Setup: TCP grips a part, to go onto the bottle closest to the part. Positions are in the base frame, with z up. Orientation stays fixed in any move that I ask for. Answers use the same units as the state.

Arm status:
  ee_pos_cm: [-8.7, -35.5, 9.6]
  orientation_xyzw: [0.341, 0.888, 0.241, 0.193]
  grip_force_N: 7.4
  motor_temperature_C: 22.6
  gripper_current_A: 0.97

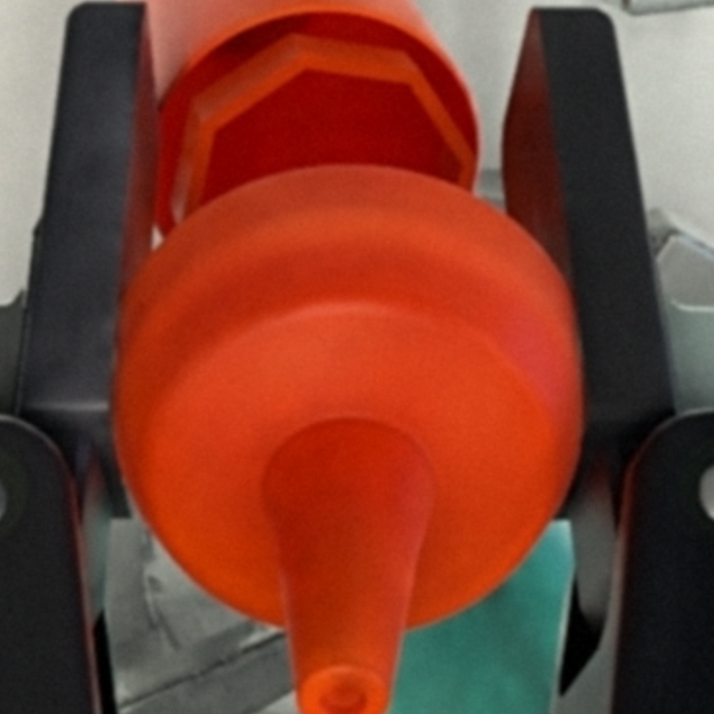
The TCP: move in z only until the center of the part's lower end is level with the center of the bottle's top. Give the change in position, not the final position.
[0.0, 0.0, -3.3]
